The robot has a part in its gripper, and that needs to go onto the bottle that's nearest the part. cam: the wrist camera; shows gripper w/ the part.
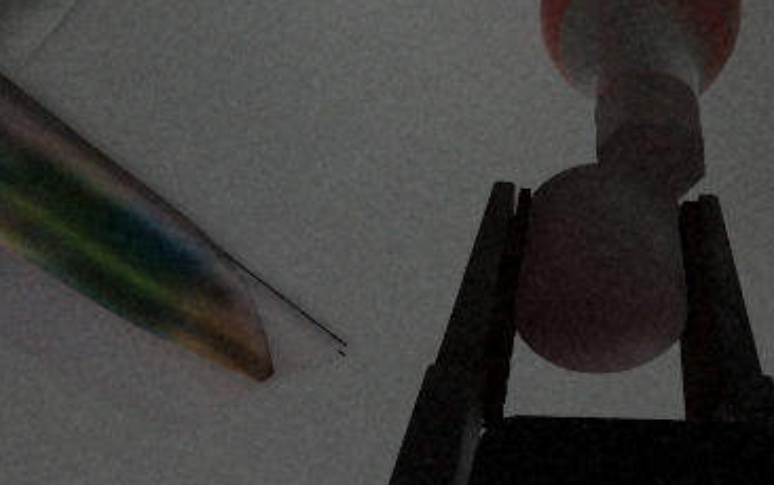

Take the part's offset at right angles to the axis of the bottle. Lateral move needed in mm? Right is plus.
10 mm
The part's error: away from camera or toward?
Away from the camera.
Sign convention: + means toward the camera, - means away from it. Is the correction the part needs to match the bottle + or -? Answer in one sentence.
The correction is +.
